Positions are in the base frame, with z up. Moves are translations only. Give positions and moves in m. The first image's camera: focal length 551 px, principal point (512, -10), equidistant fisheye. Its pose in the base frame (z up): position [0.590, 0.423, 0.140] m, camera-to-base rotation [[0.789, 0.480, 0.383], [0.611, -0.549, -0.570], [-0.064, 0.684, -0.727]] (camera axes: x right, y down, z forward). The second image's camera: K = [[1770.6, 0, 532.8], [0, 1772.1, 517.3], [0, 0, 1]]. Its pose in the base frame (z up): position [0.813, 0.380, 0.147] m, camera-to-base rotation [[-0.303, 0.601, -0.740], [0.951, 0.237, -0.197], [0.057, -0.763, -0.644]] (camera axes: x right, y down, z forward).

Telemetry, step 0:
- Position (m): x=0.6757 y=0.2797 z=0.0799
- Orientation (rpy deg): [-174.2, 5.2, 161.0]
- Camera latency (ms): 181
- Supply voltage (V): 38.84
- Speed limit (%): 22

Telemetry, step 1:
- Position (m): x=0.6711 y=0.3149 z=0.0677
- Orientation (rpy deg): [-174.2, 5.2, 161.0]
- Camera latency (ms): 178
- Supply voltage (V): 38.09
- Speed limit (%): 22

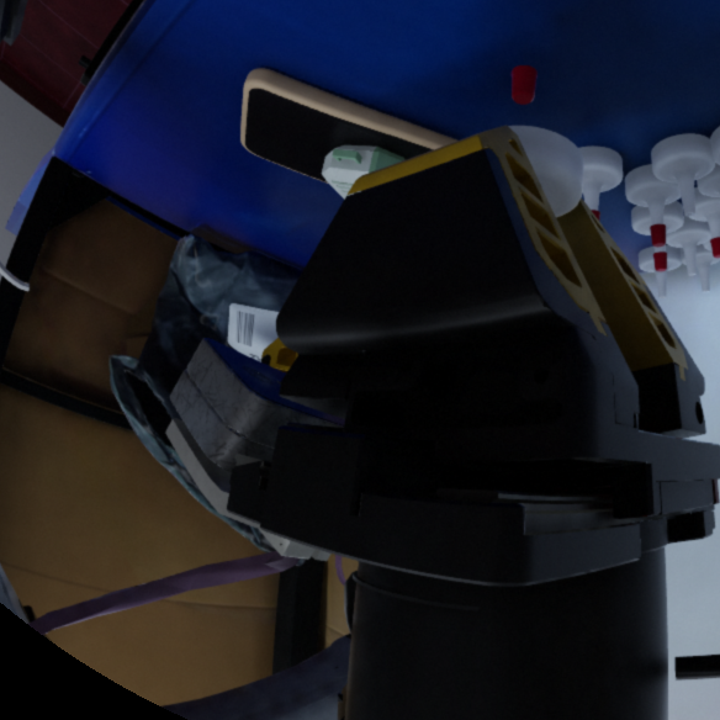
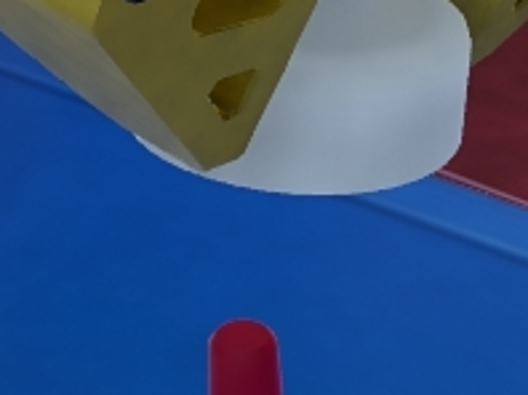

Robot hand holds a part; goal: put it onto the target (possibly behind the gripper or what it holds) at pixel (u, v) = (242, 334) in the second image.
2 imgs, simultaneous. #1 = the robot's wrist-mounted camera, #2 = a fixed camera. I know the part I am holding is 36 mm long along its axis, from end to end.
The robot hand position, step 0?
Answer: x=0.6757 y=0.2797 z=0.0799
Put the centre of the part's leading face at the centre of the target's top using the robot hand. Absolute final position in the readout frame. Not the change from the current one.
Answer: x=0.6731 y=0.3090 z=0.0426
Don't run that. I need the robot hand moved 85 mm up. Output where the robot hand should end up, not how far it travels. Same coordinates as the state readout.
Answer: x=0.6711 y=0.3149 z=0.1527
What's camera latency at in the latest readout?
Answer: 178 ms
